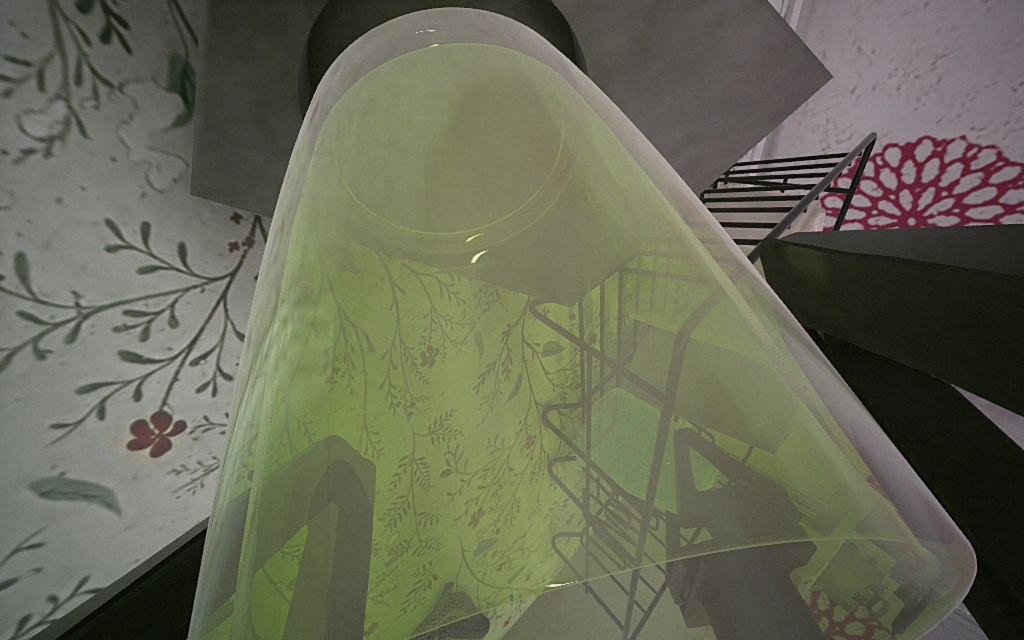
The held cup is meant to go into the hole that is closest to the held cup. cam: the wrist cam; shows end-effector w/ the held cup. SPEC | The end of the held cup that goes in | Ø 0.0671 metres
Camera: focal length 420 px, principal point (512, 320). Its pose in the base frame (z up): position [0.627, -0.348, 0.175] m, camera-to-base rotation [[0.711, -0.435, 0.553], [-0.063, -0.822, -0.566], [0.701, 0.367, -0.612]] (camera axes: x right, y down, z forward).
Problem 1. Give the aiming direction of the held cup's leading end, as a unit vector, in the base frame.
[0.46, 0.45, -0.76]
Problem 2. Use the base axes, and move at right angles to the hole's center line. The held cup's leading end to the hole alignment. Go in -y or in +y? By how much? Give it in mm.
-y, 0.6 mm
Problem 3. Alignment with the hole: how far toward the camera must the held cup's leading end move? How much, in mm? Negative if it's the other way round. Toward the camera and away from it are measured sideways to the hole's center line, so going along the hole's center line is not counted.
-0.6
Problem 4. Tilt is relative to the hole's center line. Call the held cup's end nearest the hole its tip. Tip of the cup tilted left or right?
Left
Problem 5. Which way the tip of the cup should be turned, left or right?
It should be turned to the right.
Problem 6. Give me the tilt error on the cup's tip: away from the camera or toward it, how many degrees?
Toward the camera, 5°
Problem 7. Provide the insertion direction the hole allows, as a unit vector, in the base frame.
[0.57, 0.37, -0.74]
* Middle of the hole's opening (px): (452, 130)
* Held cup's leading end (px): (454, 154)
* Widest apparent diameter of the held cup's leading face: 274 px
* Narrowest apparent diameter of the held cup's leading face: 236 px
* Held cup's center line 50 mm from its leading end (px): (501, 343)
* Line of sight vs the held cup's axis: 40 degrees
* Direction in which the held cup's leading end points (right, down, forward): [-0.23, -0.85, 0.46]
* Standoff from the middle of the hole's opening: 10.7 mm
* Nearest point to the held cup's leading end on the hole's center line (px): (455, 156)
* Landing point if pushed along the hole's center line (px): (451, 128)
